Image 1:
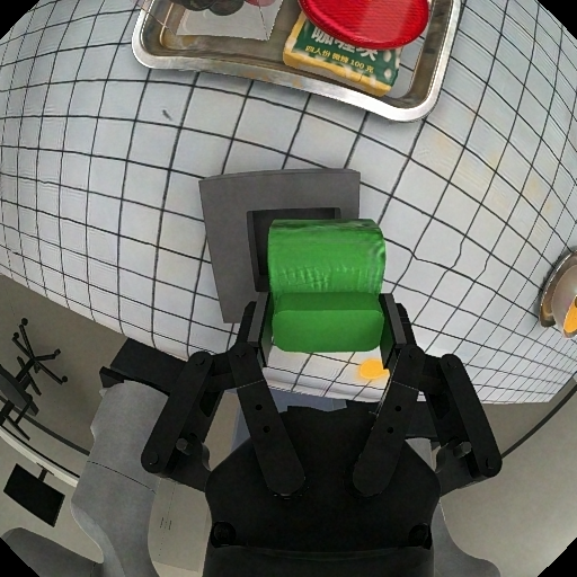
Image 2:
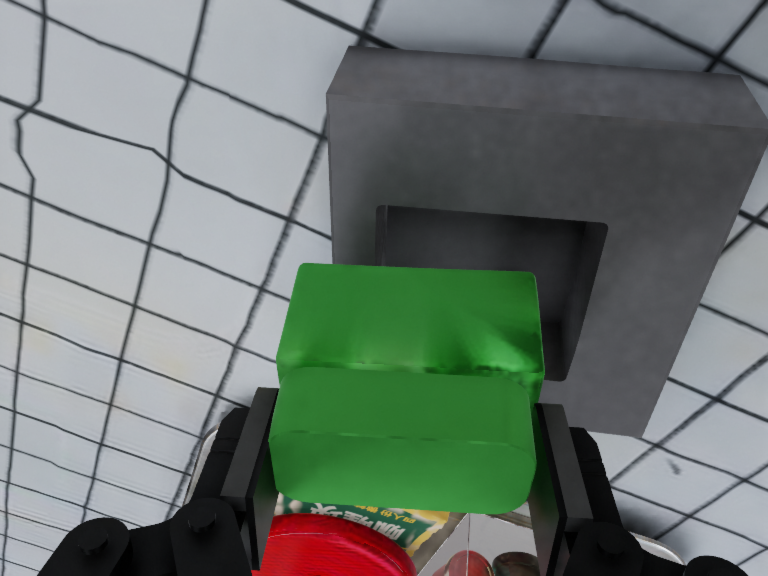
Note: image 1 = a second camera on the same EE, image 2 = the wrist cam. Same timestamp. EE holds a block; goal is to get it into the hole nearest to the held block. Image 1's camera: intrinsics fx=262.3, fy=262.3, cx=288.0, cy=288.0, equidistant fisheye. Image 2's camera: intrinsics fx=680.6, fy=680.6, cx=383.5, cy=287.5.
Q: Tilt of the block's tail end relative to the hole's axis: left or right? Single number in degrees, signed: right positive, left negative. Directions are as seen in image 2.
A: 4
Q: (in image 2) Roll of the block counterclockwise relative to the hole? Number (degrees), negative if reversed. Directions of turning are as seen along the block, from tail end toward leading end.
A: 0
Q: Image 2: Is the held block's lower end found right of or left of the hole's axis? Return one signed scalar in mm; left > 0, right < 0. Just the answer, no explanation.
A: 18.8
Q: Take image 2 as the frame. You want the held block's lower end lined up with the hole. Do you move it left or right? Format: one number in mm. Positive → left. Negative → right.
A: -18.8
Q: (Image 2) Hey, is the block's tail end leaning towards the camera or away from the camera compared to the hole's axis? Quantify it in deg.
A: away, 1 degree
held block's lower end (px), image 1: x=323, y=263
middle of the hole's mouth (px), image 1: x=294, y=252
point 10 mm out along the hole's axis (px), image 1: x=295, y=257
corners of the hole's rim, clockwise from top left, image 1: x=245, y=211, x=341, y=207, x=338, y=289, x=254, y=292
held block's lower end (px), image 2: x=412, y=345
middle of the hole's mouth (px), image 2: x=478, y=299
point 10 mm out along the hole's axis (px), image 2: x=477, y=320
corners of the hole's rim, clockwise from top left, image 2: x=374, y=201, x=612, y=223, x=566, y=382, x=372, y=360
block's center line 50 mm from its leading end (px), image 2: x=405, y=493
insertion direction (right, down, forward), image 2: [0.14, -0.64, 0.75]
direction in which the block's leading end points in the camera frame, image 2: [0.07, -0.66, 0.75]
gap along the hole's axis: 23.3 mm
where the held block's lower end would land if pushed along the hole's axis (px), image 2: x=420, y=294
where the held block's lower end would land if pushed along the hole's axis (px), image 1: x=319, y=250
